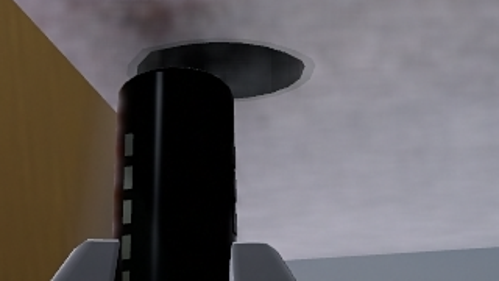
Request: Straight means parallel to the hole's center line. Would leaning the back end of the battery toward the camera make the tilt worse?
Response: Yes
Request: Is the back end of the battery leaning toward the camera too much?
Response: Yes
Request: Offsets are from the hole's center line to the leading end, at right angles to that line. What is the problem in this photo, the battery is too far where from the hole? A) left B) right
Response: A
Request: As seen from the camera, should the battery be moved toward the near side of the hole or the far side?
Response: far
